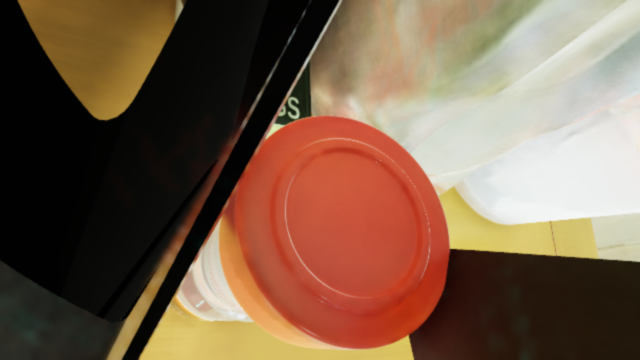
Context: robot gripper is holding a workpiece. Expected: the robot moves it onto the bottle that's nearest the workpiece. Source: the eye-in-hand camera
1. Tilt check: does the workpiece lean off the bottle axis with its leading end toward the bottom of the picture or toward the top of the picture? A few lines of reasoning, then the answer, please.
Leading end at [316, 242]
20 mm back along its center line: [354, 220]
If it were straight, that would be at [359, 230]
The difference has a component of 11.2 px toward the top of the picture
At about 4.6 px/mm, that's 11.2 / 4.6 = 2.4 mm
Its rear end leans asin(2.4 / 20) = 7° that way, so its leading end points toward the bottom of the picture
So: Down
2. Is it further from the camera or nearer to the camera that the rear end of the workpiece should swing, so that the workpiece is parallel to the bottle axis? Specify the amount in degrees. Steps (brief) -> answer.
Leading end at [316, 242]
20 mm back along its center line: [354, 220]
If it were straight, that would be at [359, 230]
The difference has a component of 1.9 px nearer to the camera
At about 3.73 px/mm, that's 1.9 / 3.73 = 0.5 mm
Its rear end leans asin(0.5 / 20) = 1° that way, so its leading end points further from the camera
So: Further, 1 degree
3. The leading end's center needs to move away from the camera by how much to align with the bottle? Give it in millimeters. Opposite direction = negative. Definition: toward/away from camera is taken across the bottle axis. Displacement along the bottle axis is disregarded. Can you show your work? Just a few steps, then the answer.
Leading end at [316, 242], bottle at [274, 252]
Gap along the axis ≈ 50.0 mm
Pushed straight on, it lands at [251, 261]
Its miss has a component of 24.6 px nearer to the camera
Scale that way ≈ 2.57 px/mm
Offset = 24.6 / 2.57 = 9.6 mm
So: 9.6
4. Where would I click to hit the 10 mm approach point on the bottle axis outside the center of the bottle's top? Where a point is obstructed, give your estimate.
[285, 248]
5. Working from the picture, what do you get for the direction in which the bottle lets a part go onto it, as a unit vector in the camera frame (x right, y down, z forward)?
[-0.48, 0.26, 0.84]
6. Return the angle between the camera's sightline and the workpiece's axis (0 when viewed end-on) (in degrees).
29 degrees
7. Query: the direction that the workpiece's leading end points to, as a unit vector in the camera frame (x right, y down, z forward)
[-0.42, 0.37, 0.83]
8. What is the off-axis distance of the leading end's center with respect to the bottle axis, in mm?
9.6 mm
